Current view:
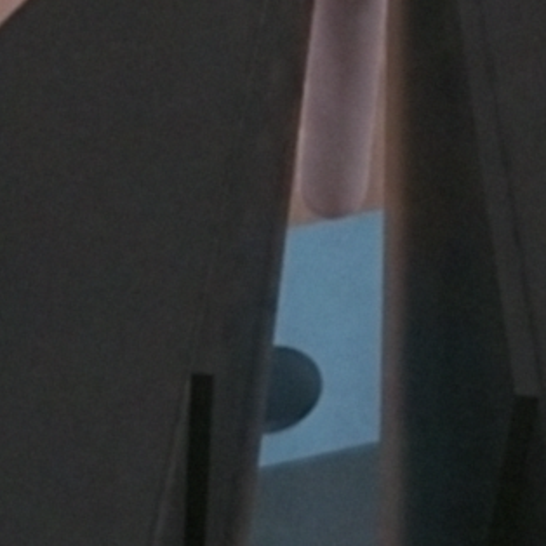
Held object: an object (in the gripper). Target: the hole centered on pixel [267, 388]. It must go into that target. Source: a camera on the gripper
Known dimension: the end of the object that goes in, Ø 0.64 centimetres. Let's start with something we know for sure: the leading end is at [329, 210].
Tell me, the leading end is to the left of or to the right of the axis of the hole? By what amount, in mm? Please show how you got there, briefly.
Leading end at [329, 210], hole at [267, 388]
Gap along the axis ≈ 27.7 mm
Pushed straight in, it lands at [357, 422]
Its miss has a component of 83.6 px right
Scale that way ≈ 9.83 px/mm
Offset = 83.6 / 9.83 = 8.5 mm
Answer: right, 8.5 mm
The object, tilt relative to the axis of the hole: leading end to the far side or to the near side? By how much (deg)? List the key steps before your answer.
If it were straight, the object would be seen about 48° from end-on
It's seen about 47° from end-on
Its tail end leans 48 - 47 = 1° to the near side, so its leading end points to the far side
Answer: far side, 1°
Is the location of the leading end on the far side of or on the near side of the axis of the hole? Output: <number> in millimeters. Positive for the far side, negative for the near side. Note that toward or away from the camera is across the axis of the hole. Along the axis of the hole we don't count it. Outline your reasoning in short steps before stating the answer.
Leading end at [329, 210], hole at [267, 388]
Gap along the axis ≈ 27.7 mm
Pushed straight in, it lands at [357, 422]
Its miss has a component of 49.9 px to the near side
Scale that way ≈ 7.87 px/mm
Offset = 49.9 / 7.87 = 6.3 mm
Answer: -6.3
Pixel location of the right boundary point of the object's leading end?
[358, 209]
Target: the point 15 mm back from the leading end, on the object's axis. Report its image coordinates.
[341, 82]
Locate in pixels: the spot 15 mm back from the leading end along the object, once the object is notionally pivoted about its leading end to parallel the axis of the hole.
[312, 81]
